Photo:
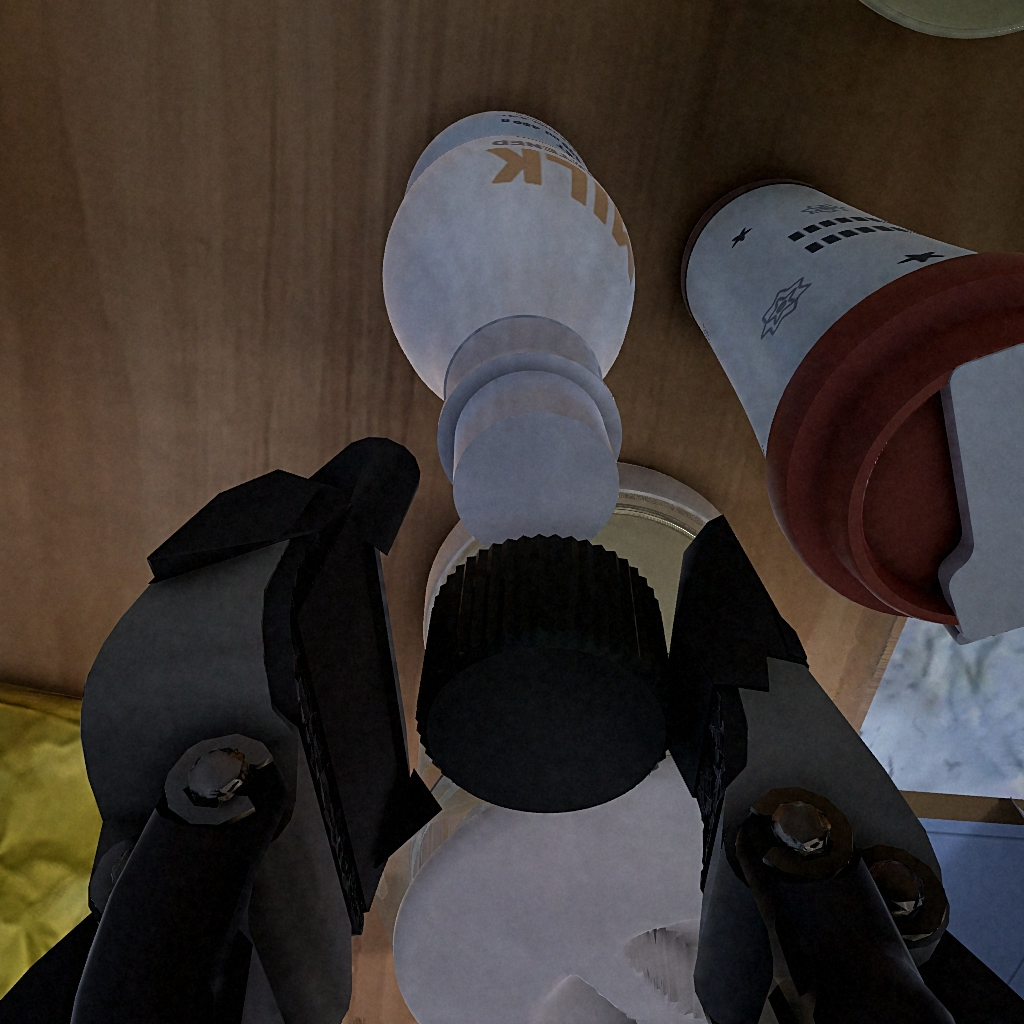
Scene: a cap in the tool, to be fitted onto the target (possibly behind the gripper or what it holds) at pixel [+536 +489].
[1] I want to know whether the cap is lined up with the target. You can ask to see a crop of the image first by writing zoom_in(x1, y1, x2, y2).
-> zoom_in(240, 250, 830, 840)
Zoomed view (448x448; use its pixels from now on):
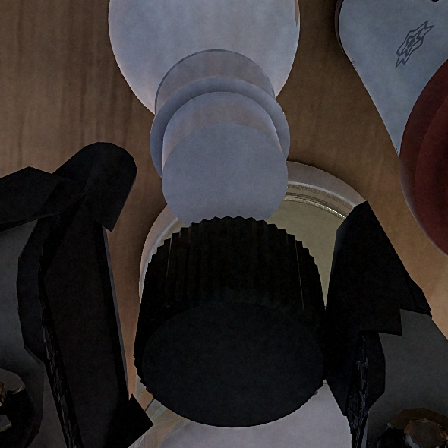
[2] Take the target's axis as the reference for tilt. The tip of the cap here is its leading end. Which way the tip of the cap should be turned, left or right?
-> It should be turned to the left.
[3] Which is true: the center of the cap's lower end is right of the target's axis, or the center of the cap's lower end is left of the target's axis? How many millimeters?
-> 1.1 mm left
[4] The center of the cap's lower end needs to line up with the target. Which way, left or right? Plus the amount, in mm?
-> 1.1 mm right
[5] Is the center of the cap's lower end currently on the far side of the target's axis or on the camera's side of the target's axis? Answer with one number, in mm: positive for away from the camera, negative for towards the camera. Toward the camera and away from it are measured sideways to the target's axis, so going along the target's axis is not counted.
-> 7.9
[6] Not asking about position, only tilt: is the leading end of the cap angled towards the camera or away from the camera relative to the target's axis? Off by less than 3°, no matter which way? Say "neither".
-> Towards
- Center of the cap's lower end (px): (232, 286)
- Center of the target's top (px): (225, 181)
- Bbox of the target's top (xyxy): [161, 122, 288, 235]
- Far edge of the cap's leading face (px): (240, 347)
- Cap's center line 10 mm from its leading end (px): (232, 326)
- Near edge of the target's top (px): (217, 123)
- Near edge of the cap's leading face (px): (222, 215)
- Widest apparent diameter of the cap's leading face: 175 px
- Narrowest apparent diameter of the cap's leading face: 132 px
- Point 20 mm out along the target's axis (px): (231, 233)
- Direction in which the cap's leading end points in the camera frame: [0.03, -0.56, 0.83]
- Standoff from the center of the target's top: 25.2 mm
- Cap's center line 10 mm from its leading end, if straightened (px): (236, 322)
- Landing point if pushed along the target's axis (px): (223, 215)
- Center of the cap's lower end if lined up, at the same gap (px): (233, 249)
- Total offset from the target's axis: 8.0 mm
